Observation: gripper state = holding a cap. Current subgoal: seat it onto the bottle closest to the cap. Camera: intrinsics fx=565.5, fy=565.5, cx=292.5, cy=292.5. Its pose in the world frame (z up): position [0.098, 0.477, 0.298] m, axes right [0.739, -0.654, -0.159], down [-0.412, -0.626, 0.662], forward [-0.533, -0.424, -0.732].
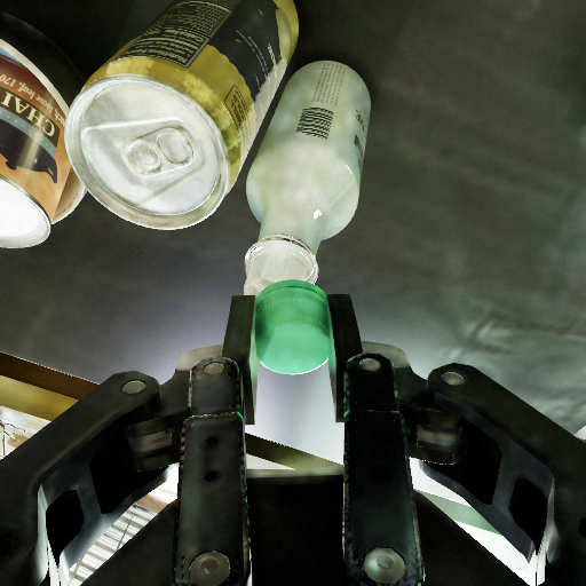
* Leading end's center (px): (292, 308)
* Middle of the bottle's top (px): (272, 299)
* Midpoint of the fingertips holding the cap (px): (291, 321)
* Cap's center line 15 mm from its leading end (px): (292, 341)
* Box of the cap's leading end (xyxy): [253, 279, 330, 335]
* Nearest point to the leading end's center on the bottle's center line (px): (269, 309)
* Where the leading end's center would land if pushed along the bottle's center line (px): (294, 298)
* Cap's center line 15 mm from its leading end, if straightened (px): (284, 341)
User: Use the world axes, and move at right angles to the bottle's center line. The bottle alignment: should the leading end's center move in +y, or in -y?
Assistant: +y
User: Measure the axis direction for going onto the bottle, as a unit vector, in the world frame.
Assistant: [0.00, 0.00, -1.00]
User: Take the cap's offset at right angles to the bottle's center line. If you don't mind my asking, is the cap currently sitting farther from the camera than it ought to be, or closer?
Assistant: closer
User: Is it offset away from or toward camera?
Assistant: Toward
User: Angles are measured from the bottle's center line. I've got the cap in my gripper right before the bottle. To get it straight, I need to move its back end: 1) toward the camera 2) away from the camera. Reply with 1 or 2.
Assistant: 2
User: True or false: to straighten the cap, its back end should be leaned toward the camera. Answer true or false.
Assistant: false
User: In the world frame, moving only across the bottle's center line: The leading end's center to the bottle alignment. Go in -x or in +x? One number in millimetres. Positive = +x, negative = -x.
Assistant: -6.7
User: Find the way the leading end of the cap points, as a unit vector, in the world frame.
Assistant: [-0.14, 0.10, -0.99]
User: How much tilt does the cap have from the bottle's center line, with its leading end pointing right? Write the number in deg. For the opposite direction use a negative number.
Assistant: -10
